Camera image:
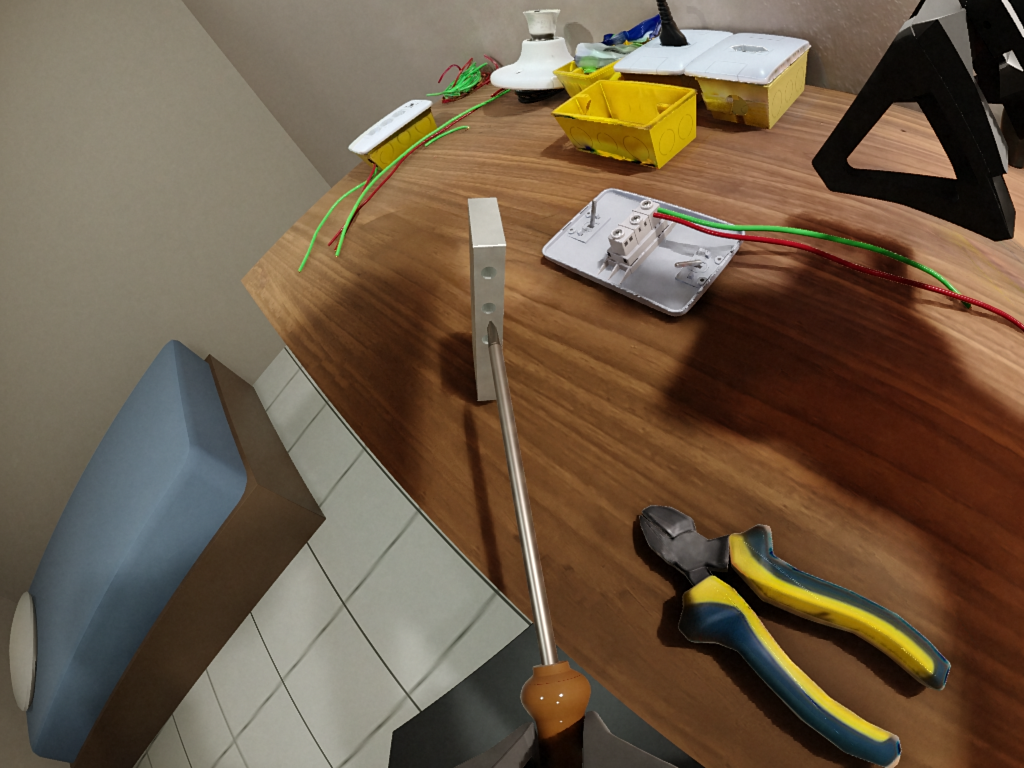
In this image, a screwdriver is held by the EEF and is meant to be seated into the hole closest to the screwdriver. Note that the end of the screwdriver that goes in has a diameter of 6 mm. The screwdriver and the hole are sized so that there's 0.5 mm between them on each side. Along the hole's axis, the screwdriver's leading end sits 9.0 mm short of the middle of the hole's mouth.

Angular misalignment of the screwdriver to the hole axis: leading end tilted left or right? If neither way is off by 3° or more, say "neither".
neither
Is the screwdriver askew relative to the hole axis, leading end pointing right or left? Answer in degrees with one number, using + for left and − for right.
1
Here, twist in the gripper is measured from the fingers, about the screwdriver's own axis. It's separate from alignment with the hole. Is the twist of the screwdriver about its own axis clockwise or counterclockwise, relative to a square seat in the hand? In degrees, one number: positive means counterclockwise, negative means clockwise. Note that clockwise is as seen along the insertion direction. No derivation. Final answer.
-9
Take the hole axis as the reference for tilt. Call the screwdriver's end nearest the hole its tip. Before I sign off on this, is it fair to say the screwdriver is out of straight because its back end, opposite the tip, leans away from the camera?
Yes
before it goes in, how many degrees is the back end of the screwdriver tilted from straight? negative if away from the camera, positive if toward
-8°
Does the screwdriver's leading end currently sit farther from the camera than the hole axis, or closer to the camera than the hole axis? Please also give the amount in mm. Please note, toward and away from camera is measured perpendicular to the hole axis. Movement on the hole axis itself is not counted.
Closer, 0.1 mm
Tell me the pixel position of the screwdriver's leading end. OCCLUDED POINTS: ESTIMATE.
[490, 321]
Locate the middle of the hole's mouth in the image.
[488, 308]
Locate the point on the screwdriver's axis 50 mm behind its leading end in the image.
[507, 420]
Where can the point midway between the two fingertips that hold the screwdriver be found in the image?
[563, 731]
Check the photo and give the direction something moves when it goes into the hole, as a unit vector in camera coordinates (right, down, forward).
[-0.13, -0.78, 0.61]
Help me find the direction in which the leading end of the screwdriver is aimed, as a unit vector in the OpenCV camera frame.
[-0.16, -0.85, 0.50]
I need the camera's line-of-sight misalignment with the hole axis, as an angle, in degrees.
43°
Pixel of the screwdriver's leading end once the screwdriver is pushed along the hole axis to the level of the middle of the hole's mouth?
[488, 308]
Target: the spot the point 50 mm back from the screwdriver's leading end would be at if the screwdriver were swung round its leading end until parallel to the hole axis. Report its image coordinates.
[502, 412]
